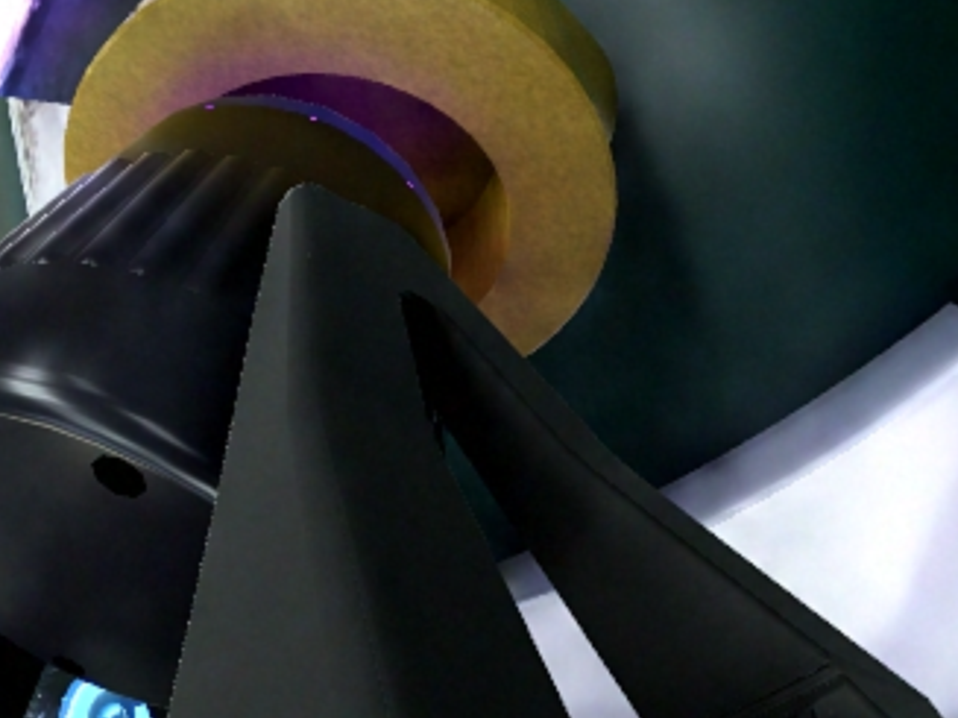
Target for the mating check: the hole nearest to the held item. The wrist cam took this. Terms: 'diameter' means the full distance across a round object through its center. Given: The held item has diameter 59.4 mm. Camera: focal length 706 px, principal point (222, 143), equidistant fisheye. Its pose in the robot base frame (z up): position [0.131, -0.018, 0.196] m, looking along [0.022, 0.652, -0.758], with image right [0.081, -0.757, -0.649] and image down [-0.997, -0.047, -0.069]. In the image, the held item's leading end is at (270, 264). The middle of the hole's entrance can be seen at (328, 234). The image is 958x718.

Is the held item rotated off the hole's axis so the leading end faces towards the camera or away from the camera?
away
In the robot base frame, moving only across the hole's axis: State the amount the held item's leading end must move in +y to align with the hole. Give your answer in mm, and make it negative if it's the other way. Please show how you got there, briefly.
Move right ≈ 8.0 mm, along [-0.16, -0.83, -0.53]
Move away from the camera ≈ -2.2 mm, along [-0.79, 0.43, -0.43]
y: 8.0 × -0.83 + -2.2 × 0.43 = -7.6 mm
So: -7.6
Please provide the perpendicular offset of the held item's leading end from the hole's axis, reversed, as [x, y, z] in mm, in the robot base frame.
[0.5, -7.6, -3.3]
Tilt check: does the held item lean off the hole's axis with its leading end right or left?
right
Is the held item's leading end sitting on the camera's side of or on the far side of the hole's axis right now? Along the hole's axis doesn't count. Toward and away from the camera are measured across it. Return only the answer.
far side
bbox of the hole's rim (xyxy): [155, 74, 510, 351]
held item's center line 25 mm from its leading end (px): (220, 357)
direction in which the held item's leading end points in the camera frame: [0.31, -0.35, 0.89]
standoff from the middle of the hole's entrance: 7.7 mm
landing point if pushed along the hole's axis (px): (279, 232)
